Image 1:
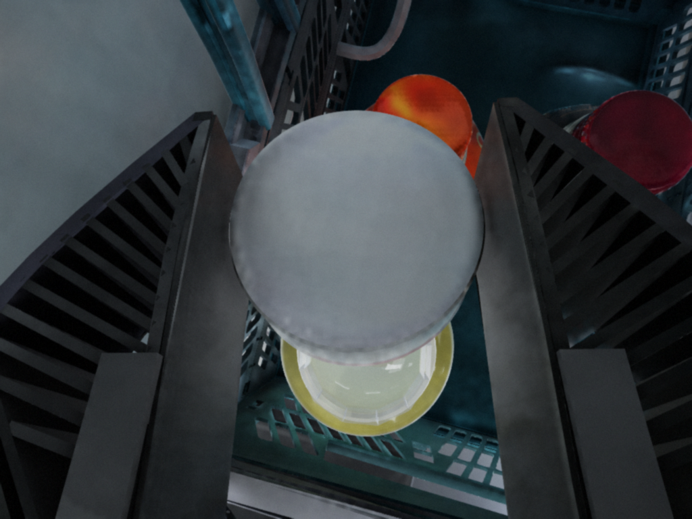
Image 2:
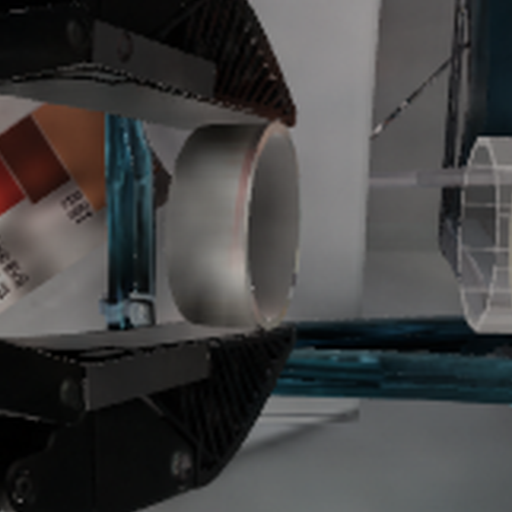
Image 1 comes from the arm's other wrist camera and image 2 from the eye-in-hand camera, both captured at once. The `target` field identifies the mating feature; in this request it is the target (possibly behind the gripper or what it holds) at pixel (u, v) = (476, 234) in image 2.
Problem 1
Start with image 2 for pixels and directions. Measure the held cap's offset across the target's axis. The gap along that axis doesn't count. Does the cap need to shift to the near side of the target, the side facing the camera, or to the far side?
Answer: near
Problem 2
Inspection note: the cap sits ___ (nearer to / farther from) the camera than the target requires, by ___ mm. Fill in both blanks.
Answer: Farther from, 22.9 mm
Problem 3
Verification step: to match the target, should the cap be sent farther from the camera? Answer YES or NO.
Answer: NO
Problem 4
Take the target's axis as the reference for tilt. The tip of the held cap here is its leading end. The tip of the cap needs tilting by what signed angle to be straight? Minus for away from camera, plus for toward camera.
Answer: -16°
